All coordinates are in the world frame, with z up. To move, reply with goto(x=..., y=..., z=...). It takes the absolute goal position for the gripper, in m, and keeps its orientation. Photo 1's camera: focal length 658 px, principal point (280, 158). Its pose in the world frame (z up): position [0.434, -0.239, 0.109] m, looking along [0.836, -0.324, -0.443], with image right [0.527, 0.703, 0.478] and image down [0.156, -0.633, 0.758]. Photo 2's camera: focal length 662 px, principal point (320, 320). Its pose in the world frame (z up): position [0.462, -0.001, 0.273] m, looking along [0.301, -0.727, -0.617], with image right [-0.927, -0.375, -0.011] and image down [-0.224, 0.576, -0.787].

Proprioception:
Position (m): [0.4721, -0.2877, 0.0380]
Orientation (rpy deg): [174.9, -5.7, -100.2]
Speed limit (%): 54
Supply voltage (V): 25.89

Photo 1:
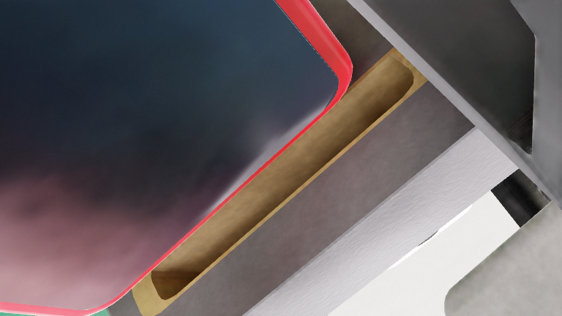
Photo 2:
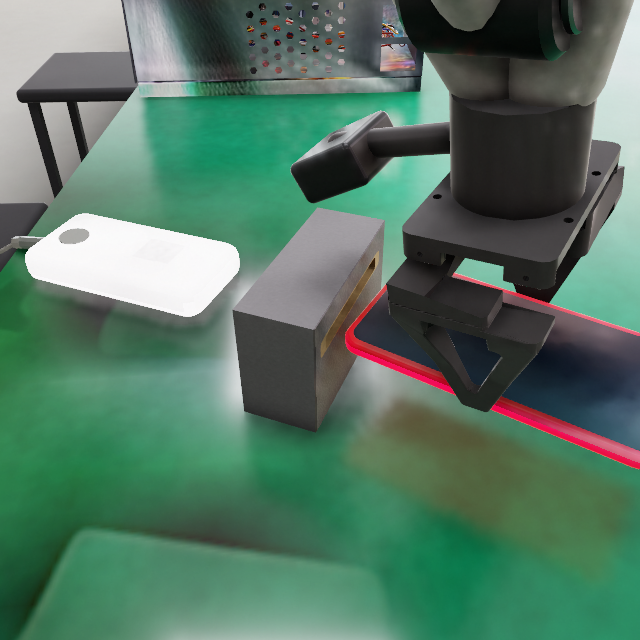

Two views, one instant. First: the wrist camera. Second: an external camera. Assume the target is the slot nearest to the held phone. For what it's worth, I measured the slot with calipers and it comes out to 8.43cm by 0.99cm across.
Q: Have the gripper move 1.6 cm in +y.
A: goto(x=0.4721, y=-0.2717, z=0.0380)
